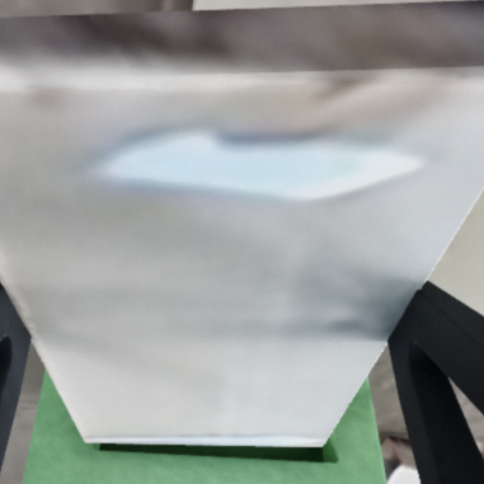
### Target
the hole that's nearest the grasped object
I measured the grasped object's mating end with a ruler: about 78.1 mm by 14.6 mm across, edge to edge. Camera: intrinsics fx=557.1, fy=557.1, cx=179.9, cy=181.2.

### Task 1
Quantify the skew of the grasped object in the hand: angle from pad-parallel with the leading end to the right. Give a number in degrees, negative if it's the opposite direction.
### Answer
0

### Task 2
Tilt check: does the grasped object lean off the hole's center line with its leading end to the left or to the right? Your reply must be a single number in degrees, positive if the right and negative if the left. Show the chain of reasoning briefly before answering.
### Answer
Leading end at [201, 422]
50 mm back along its center line: [201, 364]
If it were straight, that would be at [212, 362]
The difference has a component of 10.2 px to the left
At about 3.79 px/mm, that's 10.2 / 3.79 = 2.7 mm
Its back end leans asin(2.7 / 50) = 3° that way, so its leading end points to the right
Answer: 3

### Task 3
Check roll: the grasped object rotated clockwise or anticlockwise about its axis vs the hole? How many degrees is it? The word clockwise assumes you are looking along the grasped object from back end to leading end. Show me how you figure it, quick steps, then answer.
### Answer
Across its leading end, its midline runs from [86, 420] to [318, 425]
Matched to the hole, that would run from [86, 418] to [318, 426]
So it's rolled about 1° anticlockwise
Answer: anticlockwise, 1°

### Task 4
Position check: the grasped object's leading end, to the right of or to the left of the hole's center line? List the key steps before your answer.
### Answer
Leading end at [201, 422], hole at [215, 427]
Gap along the axis ≈ 5.1 mm
Pushed straight in, it lands at [200, 427]
Its miss has a component of 14.7 px to the left
Scale that way ≈ 2.97 px/mm
Offset = 14.7 / 2.97 = 4.9 mm
Answer: left

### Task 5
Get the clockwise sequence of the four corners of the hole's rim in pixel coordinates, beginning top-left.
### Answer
[99, 394], [331, 407], [339, 463], [92, 450]

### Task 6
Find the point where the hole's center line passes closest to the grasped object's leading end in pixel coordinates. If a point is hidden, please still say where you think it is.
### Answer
[216, 423]
